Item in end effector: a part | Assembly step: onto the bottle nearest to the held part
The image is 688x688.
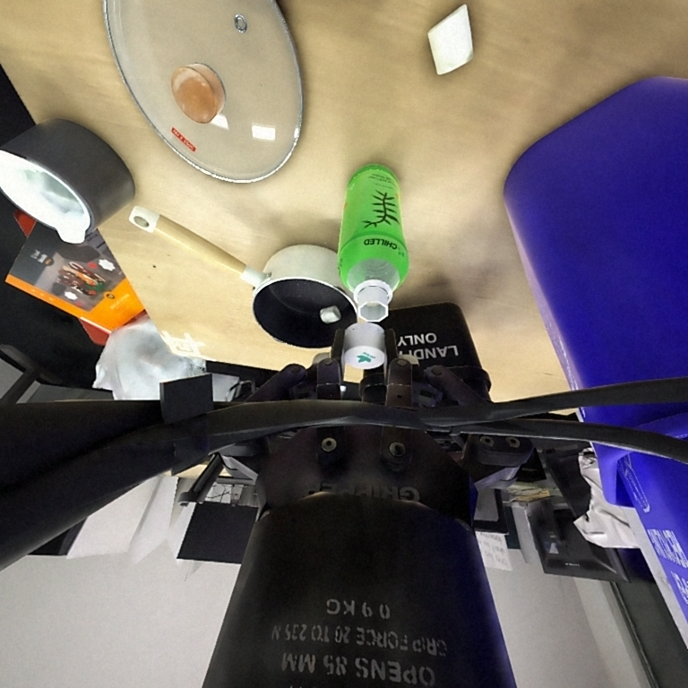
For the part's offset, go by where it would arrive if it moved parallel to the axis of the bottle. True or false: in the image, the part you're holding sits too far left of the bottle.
True
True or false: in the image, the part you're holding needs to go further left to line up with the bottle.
False
